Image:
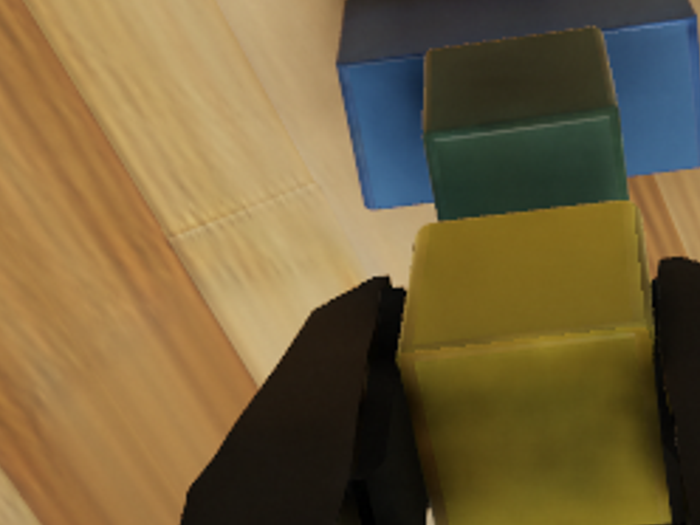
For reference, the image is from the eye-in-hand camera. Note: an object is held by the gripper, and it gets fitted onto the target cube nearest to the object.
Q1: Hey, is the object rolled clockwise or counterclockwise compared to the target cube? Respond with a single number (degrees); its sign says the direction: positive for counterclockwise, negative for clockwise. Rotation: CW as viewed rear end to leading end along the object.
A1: 1

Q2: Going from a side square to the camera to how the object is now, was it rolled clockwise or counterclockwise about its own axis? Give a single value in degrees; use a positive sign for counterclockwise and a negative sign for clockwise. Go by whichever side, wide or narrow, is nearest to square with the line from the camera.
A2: 9

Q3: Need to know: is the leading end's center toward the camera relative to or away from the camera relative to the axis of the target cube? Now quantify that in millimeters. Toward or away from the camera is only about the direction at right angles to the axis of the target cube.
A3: 0 mm
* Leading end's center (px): [542, 304]
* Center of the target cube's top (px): [533, 210]
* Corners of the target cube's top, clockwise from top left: [420, 135], [619, 107], [639, 280], [452, 306]
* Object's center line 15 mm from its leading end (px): [541, 372]
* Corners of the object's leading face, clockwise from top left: [413, 221], [639, 194], [664, 382], [452, 405]
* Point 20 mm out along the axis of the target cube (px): [541, 286]
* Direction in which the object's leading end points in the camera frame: [0.02, -0.41, 0.91]
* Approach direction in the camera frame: [-0.05, -0.43, 0.90]
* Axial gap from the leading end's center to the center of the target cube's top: 24 mm
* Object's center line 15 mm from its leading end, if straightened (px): [549, 373]
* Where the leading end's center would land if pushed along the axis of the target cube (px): [532, 211]
